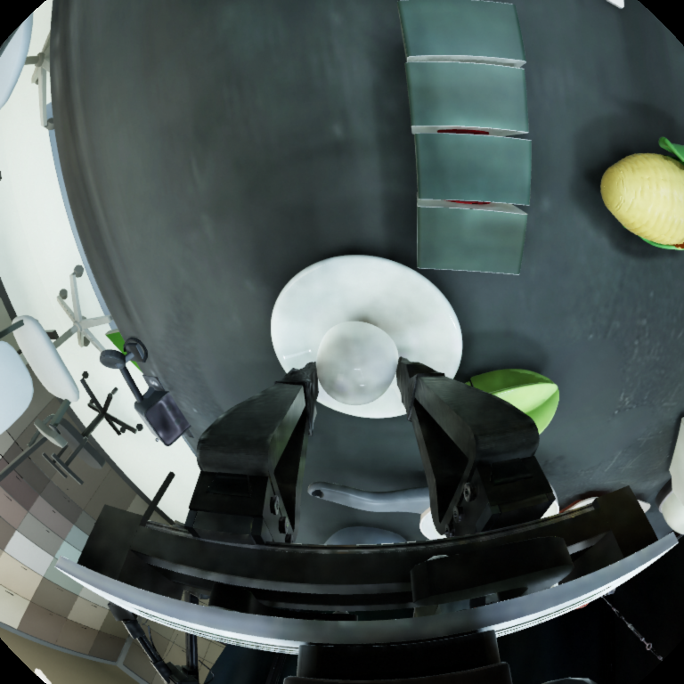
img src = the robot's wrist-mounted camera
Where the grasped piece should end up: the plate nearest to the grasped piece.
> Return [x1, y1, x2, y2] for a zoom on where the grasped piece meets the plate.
[210, 170, 580, 540]
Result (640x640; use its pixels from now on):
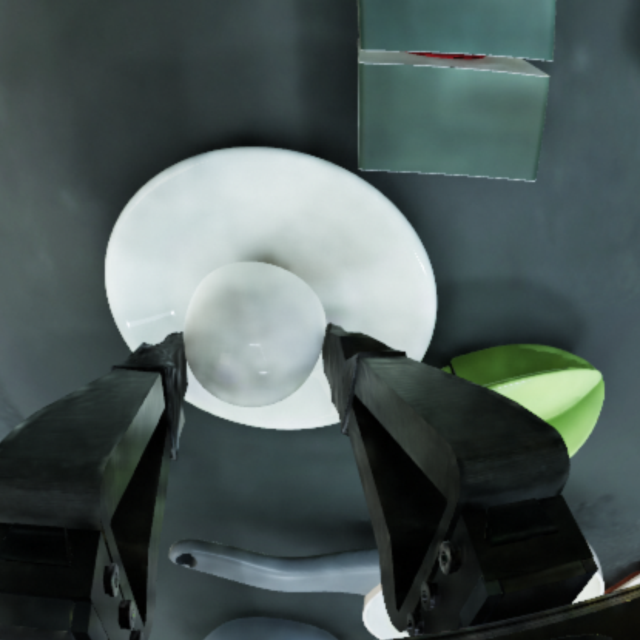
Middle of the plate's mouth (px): (261, 313)
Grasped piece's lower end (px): (257, 319)
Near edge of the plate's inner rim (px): (300, 174)
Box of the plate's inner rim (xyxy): [118, 171, 415, 419]
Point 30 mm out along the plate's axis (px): (241, 383)
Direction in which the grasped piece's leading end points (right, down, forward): [0.22, -0.56, 0.80]
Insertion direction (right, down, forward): [0.22, -0.56, 0.80]
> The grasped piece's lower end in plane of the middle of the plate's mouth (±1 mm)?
No
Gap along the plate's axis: 7.5 mm
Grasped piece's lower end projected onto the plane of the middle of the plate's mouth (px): (262, 303)
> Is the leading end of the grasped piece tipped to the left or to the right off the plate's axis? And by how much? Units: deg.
0 deg
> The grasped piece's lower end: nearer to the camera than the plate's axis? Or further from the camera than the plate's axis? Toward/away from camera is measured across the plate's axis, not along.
Nearer
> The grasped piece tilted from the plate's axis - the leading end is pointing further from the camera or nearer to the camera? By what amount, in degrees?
0 deg
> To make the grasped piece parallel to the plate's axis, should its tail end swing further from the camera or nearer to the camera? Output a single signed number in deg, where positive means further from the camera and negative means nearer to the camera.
0
